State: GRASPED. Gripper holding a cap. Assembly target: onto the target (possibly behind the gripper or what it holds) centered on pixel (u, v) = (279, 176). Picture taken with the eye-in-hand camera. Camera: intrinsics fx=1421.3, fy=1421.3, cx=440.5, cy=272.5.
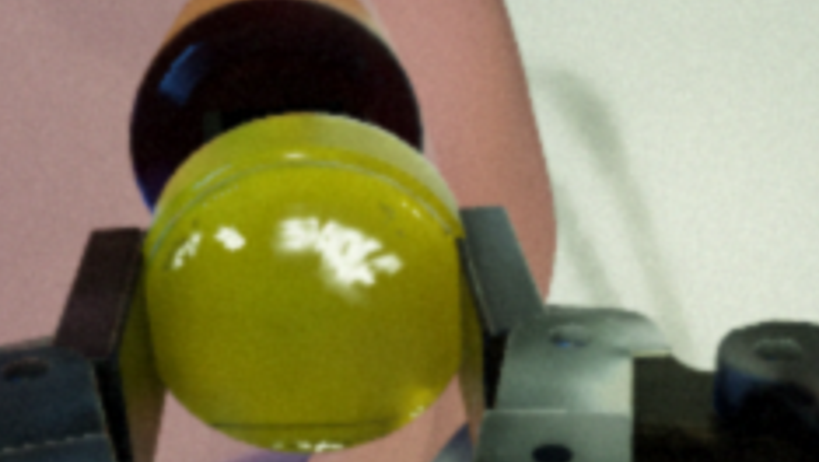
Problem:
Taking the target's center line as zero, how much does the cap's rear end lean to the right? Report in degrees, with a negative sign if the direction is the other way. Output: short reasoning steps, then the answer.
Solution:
Leading end at (308, 261)
10 mm back along its center line: (308, 301)
If it were straight, that would be at (310, 284)
The difference has a component of 2.9 px to the left
At about 8.43 px/mm, that's 2.9 / 8.43 = 0.3 mm
Its rear end leans asin(0.3 / 10) = 2° that way, so its leading end points to the right
Final answer: -2
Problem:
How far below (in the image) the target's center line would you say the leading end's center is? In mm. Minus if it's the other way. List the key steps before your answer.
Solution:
Leading end at (308, 261), target at (279, 176)
Gap along the axis ≈ 37.0 mm
Pushed straight on, it lands at (302, 194)
Its miss has a component of 18.7 px toward the bottom of the picture
Scale that way ≈ 6.52 px/mm
Offset = 18.7 / 6.52 = 2.9 mm
Final answer: +2.9
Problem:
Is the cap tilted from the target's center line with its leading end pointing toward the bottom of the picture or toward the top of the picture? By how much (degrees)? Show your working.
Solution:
Leading end at (308, 261)
10 mm back along its center line: (308, 301)
If it were straight, that would be at (310, 284)
The difference has a component of 18.3 px toward the bottom of the picture
At about 8.03 px/mm, that's 18.3 / 8.03 = 2.3 mm
Its rear end leans asin(2.3 / 10) = 13° that way, so its leading end points toward the top of the picture
Final answer: Up, 13°
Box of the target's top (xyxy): [172, 71, 384, 277]
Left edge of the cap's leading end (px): (146, 263)
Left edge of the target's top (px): (170, 179)
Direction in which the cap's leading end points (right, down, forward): [-0.08, -0.49, 0.87]
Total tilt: 13°
